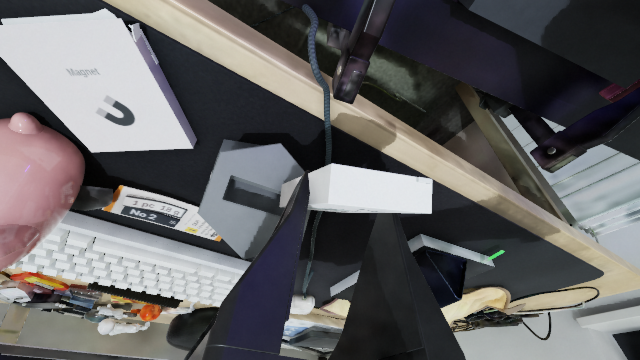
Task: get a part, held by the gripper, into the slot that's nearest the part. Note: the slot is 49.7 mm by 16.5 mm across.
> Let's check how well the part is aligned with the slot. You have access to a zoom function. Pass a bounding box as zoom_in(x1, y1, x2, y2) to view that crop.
zoom_in(150, 40, 450, 340)
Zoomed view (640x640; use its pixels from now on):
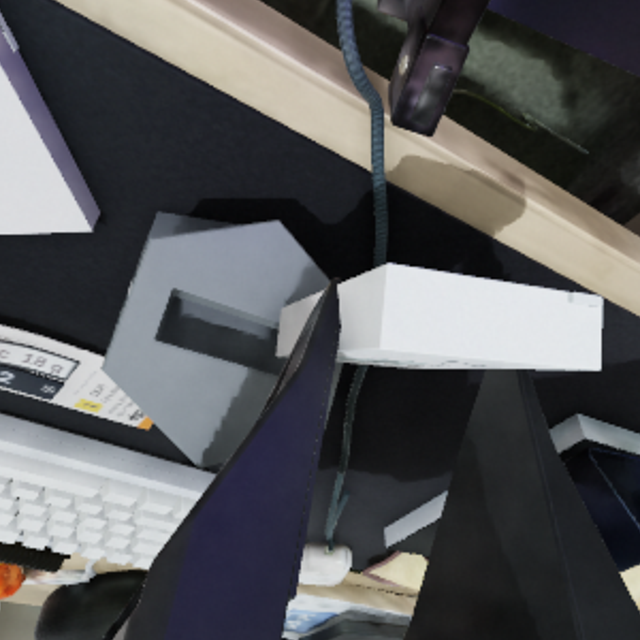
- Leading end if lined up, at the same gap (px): [245, 337]
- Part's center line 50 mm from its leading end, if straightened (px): [428, 333]
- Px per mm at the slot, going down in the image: 3.2
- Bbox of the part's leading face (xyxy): [275, 307, 417, 369]
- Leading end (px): [350, 339]

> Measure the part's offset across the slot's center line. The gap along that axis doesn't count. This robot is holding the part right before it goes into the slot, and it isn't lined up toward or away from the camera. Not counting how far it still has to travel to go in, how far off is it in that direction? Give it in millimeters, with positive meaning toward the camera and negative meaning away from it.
-35 mm

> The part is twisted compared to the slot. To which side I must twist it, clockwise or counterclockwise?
Clockwise

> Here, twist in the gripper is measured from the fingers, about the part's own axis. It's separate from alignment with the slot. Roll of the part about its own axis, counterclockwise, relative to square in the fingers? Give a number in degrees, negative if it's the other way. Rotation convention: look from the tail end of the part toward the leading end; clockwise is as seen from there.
12.4

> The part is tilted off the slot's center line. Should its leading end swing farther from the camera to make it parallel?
No
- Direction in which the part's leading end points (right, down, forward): [-0.35, 0.11, 0.93]

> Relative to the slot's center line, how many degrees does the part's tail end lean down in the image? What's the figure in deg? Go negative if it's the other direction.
-1.2
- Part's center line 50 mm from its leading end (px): [415, 330]
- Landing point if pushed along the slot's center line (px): [344, 340]
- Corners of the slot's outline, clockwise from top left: [172, 287], [320, 336], [306, 384], [154, 339]
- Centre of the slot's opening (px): [242, 338]

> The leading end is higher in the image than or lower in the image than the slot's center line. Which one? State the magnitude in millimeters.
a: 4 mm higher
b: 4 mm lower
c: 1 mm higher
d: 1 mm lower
b

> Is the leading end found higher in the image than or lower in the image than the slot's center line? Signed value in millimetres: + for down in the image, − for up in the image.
4
